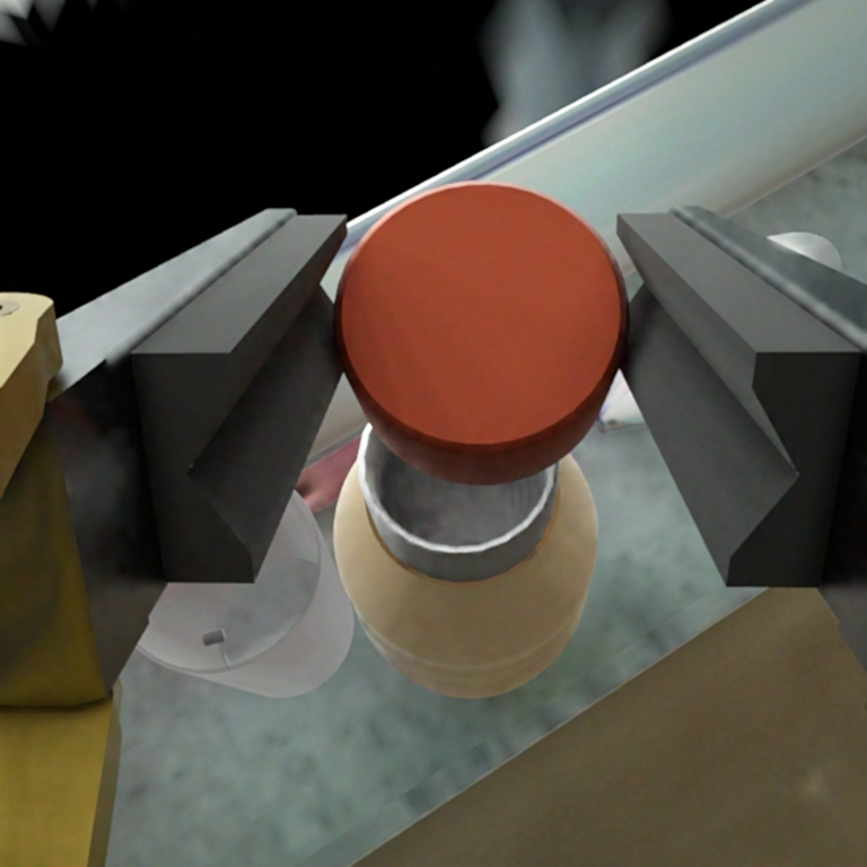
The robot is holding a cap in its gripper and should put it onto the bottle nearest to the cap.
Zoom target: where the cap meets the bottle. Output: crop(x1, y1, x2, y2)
crop(180, 170, 710, 700)
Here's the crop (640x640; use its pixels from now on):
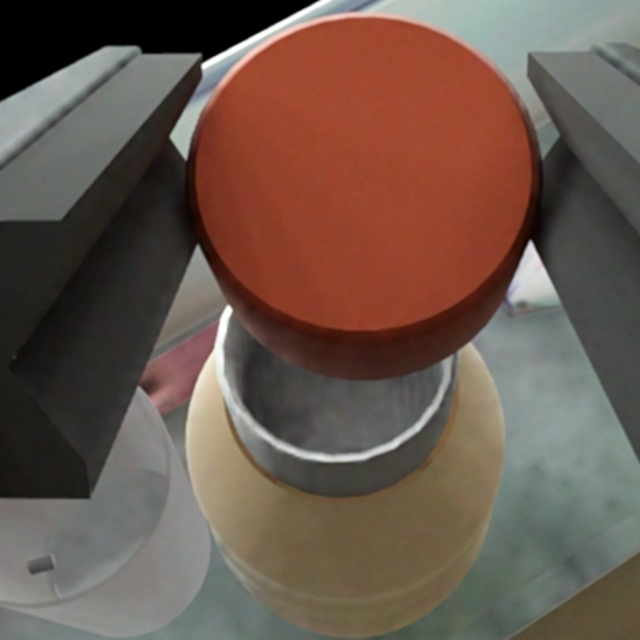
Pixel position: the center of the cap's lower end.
(363, 227)
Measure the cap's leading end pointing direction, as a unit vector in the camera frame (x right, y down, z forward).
[0.06, 0.25, 0.97]
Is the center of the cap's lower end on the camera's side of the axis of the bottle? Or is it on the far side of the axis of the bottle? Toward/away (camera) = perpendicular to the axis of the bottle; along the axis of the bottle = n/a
far side
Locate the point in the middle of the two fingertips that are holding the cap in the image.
(363, 134)
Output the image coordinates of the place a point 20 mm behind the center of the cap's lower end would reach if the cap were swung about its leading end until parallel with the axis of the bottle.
(363, 144)
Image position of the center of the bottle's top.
(337, 348)
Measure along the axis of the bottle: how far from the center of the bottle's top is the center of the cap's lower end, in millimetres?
23.4 mm
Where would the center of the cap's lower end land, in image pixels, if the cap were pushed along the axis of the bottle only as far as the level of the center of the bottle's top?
(363, 300)
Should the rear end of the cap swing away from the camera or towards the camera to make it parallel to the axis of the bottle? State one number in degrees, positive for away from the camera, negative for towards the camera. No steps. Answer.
8
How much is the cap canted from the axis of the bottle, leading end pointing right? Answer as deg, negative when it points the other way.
1
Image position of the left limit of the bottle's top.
(214, 352)
